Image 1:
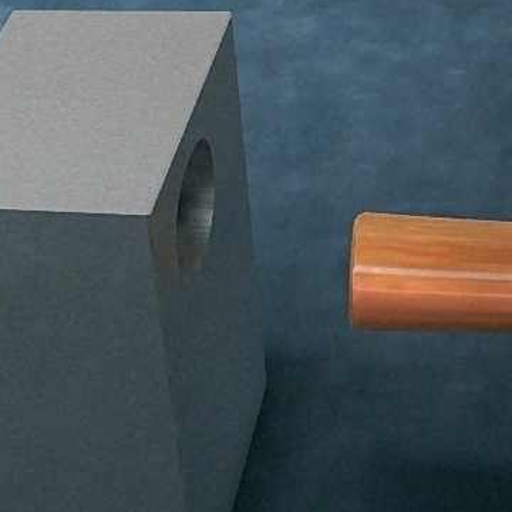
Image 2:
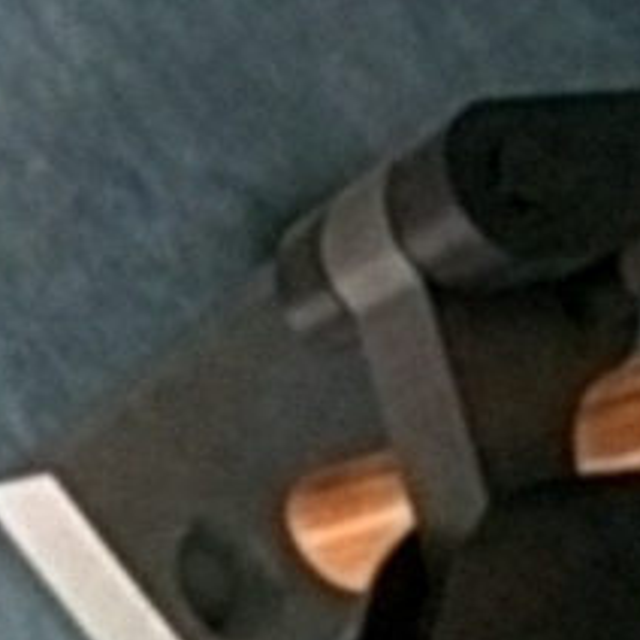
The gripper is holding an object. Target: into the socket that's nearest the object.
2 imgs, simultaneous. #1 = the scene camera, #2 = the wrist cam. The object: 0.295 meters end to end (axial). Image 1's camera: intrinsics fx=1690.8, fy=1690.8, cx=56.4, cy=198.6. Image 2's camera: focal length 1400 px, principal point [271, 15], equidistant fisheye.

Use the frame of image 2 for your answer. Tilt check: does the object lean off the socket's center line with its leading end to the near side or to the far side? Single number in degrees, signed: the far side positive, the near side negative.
0.9
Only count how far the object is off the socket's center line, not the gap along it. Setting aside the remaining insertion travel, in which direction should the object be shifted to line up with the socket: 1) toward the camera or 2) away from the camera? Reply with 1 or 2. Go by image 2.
1
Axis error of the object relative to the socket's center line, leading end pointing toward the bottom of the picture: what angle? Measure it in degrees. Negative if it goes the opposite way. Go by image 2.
5.5
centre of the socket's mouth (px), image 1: [196, 210]
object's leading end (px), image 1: [352, 271]
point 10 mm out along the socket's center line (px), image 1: [245, 212]
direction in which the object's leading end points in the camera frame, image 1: [-0.98, -0.03, 0.21]
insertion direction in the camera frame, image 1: [-0.95, -0.04, 0.31]
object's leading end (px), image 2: [334, 532]
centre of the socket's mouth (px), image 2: [229, 578]
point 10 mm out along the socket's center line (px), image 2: [249, 577]
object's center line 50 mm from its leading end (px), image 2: [466, 490]
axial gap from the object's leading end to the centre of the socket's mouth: 30 mm
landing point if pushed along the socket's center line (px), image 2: [266, 539]
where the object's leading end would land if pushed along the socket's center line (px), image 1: [203, 263]
